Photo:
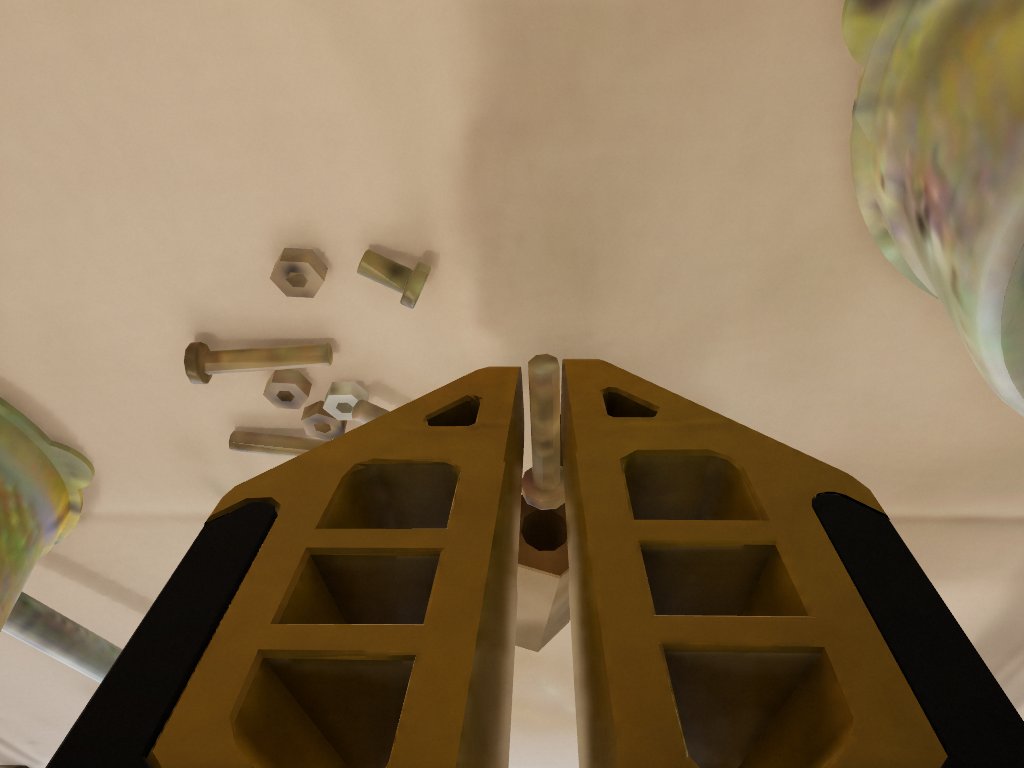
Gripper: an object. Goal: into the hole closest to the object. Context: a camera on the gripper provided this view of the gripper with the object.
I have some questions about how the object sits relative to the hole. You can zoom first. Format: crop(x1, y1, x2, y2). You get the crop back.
crop(330, 290, 720, 680)
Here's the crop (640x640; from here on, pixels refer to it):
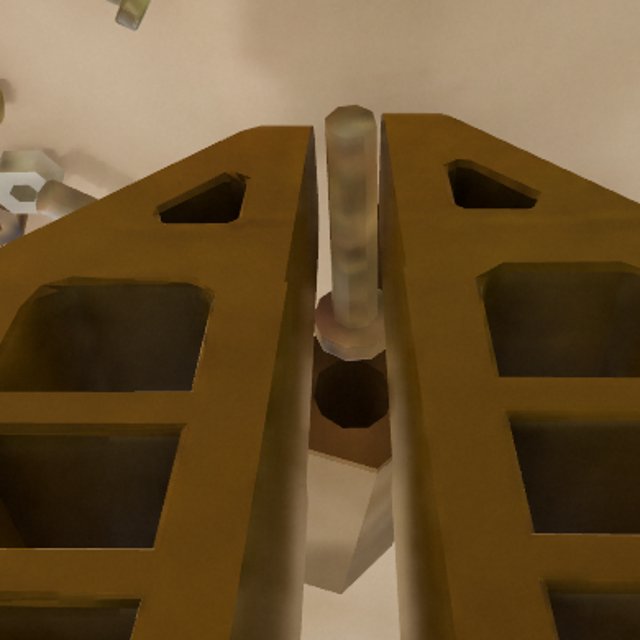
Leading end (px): (355, 329)
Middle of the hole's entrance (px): (352, 393)
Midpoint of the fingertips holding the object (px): (353, 177)
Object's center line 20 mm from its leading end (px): (352, 152)
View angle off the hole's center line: 32°
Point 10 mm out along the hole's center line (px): (366, 335)
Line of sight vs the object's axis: 40°
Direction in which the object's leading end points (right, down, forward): [0.04, 0.74, 0.67]
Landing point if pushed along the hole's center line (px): (331, 433)
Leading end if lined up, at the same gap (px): (378, 288)
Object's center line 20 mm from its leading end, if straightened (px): (391, 174)
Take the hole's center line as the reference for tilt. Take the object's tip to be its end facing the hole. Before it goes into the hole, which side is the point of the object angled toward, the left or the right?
It's angled toward the right.
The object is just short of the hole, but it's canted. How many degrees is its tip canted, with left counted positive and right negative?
-9°
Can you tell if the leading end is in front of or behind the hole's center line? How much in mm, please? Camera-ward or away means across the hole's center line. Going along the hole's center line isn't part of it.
In front, 5 mm
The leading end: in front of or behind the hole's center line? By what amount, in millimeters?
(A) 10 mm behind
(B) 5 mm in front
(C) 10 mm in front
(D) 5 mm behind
B
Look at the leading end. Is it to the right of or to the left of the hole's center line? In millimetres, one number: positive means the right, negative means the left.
-1
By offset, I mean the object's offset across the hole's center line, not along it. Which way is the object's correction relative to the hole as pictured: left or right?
Right
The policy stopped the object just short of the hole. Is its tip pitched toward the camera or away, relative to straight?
Its tip is pitched toward the camera.
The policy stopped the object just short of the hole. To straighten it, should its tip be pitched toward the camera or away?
Its tip should be pitched away from the camera.
